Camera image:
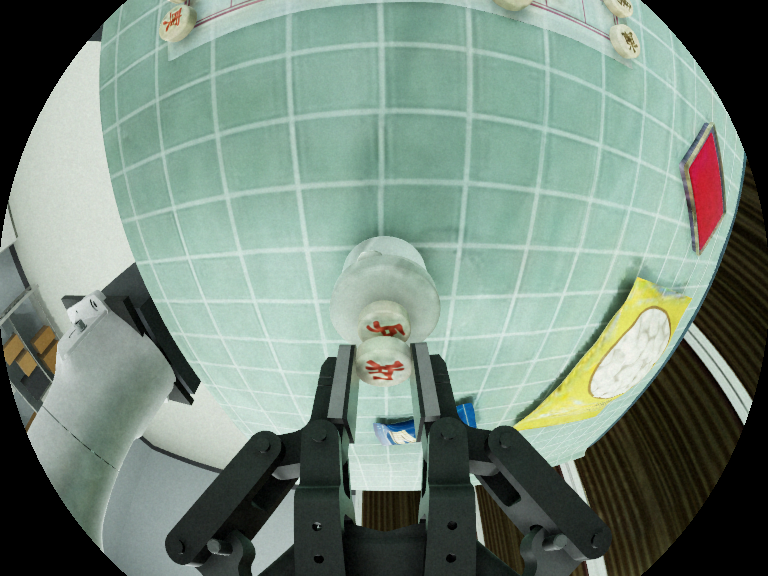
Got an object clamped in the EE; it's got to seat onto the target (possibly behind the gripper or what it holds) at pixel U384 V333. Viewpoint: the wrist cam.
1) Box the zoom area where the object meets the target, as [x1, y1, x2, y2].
[330, 290, 430, 390]
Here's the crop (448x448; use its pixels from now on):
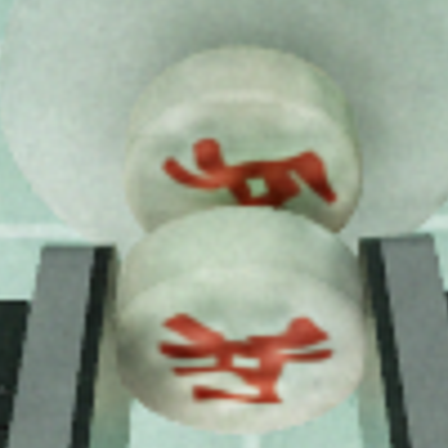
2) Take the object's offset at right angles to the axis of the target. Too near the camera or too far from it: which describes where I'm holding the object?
Too far from it.
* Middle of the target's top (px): [243, 194]
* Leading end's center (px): [240, 287]
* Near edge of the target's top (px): [241, 99]
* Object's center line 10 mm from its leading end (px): [241, 366]
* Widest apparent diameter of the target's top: 238 px
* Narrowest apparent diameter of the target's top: 174 px
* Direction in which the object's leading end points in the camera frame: [-0.01, -0.56, 0.83]
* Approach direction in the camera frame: [-0.01, -0.54, 0.84]
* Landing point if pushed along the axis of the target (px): [239, 225]
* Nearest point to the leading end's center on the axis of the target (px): [244, 256]
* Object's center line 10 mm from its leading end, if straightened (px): [241, 364]
